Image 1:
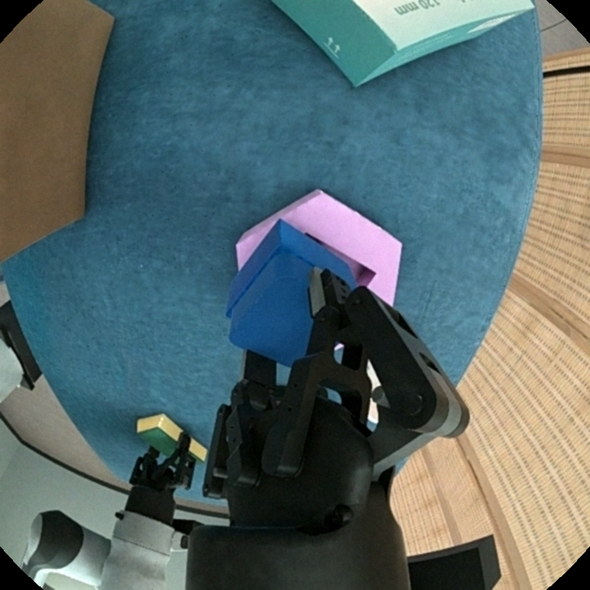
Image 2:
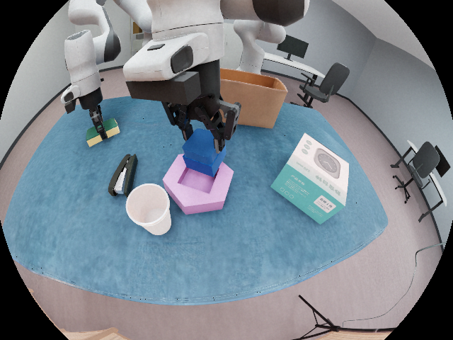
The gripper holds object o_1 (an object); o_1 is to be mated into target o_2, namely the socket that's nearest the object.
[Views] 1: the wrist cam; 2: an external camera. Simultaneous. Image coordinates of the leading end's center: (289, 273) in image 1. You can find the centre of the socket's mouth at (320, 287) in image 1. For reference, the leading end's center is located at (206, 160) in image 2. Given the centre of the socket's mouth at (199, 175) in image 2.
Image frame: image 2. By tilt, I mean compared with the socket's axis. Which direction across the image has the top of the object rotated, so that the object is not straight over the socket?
Left
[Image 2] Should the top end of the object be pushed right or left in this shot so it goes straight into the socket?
Right.
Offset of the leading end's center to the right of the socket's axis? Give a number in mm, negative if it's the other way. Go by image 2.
+14
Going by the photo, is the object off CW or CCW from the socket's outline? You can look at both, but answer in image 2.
It's off 7.8° CW.
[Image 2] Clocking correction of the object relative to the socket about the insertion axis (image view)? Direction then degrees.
CCW 7.8 deg
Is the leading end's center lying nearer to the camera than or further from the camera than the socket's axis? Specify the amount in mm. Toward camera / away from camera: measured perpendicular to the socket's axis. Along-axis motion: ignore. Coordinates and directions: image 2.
Further, 30 mm
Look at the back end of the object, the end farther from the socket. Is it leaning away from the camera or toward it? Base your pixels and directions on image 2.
Toward it
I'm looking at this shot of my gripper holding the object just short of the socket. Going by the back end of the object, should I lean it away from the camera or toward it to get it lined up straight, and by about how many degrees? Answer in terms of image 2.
Away from the camera, 5.5°
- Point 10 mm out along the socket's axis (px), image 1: (321, 292)
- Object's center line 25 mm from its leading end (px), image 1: (291, 293)
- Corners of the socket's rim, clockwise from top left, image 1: (305, 232), (376, 273), (332, 333), (264, 302)
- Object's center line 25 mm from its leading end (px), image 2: (205, 153)
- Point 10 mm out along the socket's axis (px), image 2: (199, 172)
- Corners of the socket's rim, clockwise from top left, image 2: (190, 159), (219, 168), (209, 193), (177, 182)
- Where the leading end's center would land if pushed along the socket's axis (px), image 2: (206, 165)
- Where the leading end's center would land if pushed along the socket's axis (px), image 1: (289, 265)
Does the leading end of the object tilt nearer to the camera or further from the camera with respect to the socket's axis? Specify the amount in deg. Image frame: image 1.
Nearer, 12.0 degrees
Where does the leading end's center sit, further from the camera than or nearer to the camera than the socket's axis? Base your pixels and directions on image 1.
Nearer
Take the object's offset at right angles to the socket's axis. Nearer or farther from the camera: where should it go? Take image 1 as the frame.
farther
